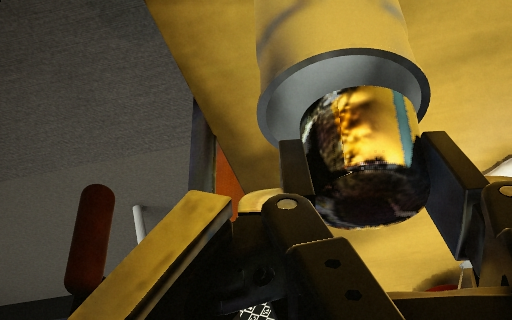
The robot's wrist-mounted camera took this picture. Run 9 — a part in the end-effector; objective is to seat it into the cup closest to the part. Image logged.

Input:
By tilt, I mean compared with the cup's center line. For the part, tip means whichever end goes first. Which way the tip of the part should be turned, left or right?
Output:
It should be turned to the left.
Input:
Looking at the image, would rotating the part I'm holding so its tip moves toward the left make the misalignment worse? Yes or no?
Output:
No
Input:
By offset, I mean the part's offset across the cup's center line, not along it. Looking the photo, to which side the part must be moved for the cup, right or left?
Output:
Left
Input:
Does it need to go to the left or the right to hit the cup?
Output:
left
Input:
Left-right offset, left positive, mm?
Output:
-4 mm
